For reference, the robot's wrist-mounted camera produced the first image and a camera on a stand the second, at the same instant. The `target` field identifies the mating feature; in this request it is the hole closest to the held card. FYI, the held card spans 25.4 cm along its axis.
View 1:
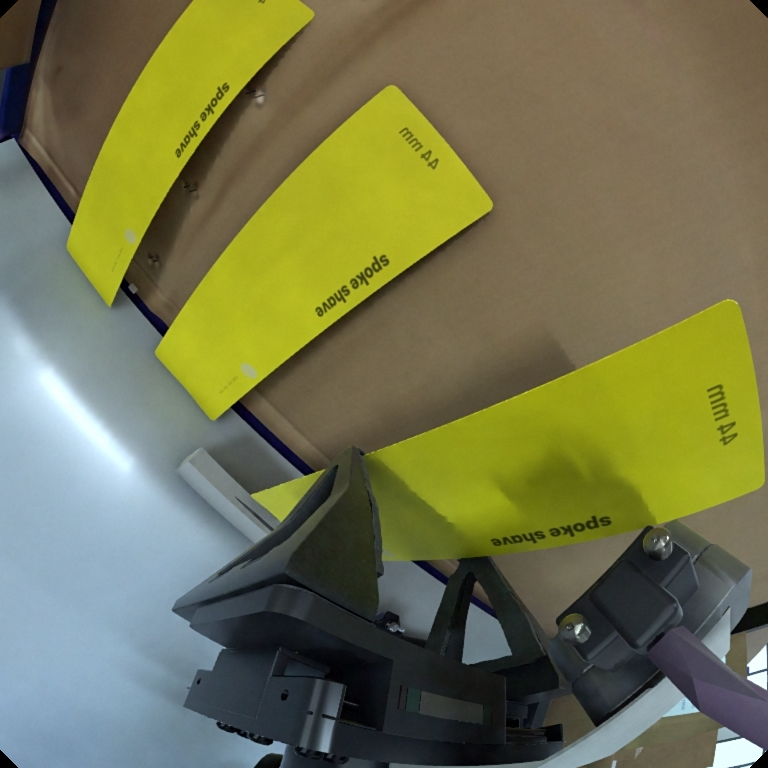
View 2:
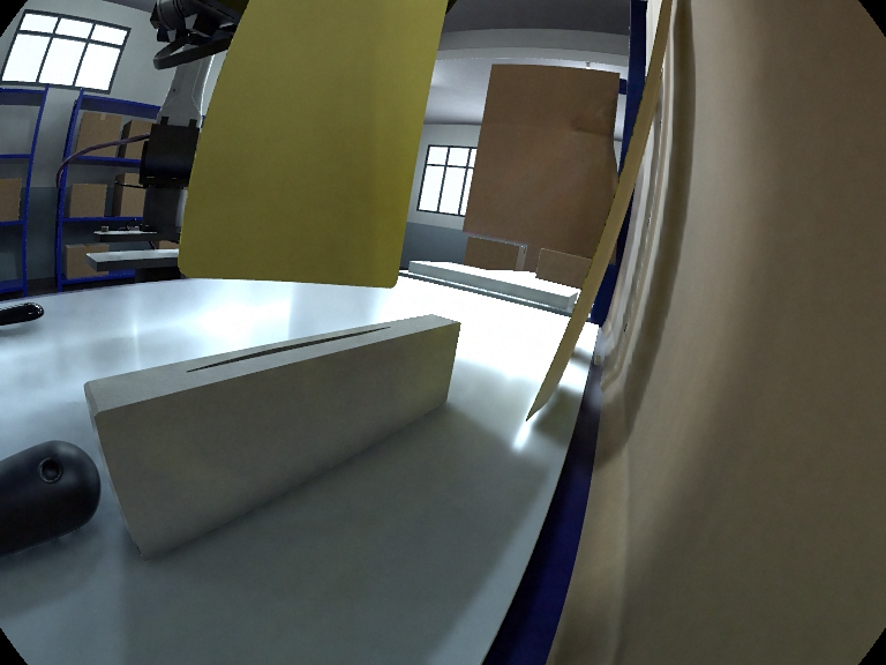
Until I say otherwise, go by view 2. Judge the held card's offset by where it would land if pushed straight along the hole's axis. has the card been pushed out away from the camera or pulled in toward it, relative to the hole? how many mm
pulled in toward the camera, 4 mm

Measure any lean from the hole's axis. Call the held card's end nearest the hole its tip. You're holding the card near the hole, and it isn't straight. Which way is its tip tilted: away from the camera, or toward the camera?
toward

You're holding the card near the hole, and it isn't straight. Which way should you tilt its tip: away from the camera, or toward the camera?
away

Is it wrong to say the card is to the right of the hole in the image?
Yes
